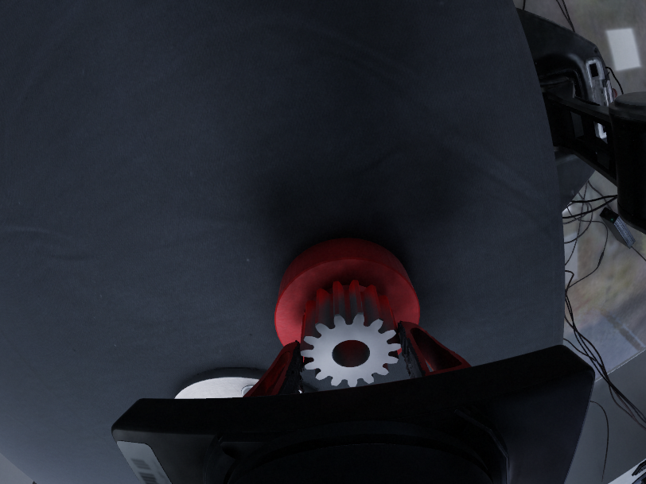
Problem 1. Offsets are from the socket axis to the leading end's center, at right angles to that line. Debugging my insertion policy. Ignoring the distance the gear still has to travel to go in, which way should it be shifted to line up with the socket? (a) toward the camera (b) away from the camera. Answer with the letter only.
b

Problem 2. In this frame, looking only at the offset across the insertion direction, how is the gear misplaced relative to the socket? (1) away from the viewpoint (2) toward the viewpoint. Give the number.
2

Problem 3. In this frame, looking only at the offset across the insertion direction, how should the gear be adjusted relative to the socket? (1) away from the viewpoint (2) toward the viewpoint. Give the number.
1
